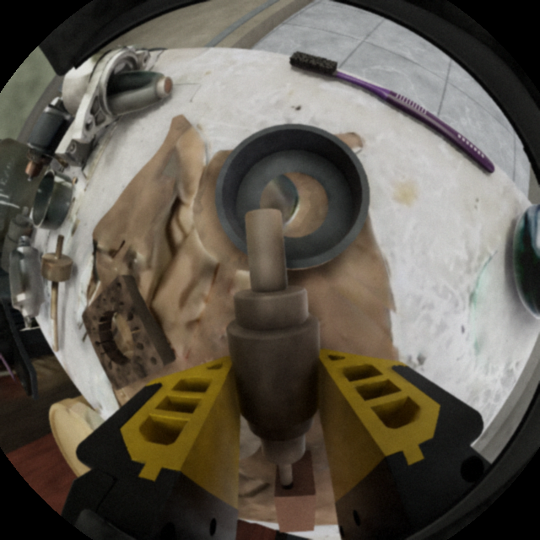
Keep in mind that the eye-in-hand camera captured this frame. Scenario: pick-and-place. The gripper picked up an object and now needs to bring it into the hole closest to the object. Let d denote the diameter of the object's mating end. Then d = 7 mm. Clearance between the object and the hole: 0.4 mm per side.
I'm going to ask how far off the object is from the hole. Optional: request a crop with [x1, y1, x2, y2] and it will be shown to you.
[230, 420, 330, 520]
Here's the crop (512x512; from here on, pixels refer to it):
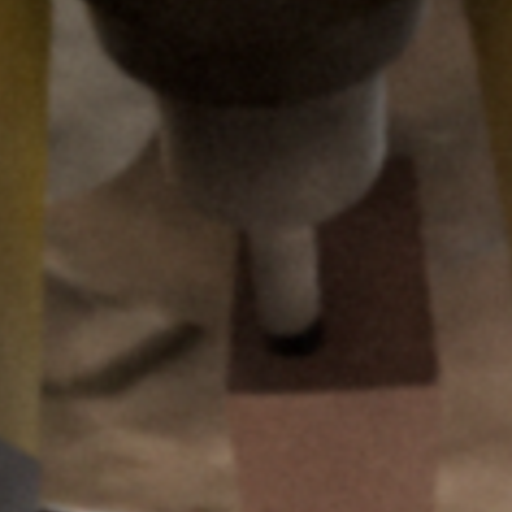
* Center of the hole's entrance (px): (292, 334)
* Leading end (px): (288, 314)
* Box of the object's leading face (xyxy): [258, 292, 318, 337]
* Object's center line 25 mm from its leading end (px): (278, 197)
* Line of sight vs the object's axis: 33°
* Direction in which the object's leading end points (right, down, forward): [0.08, 1.00, 0.05]
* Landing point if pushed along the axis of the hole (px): (289, 322)
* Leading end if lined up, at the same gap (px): (291, 326)
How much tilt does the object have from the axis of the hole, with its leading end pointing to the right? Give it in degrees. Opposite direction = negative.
0
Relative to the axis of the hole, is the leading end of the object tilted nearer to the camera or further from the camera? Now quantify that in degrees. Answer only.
5° further
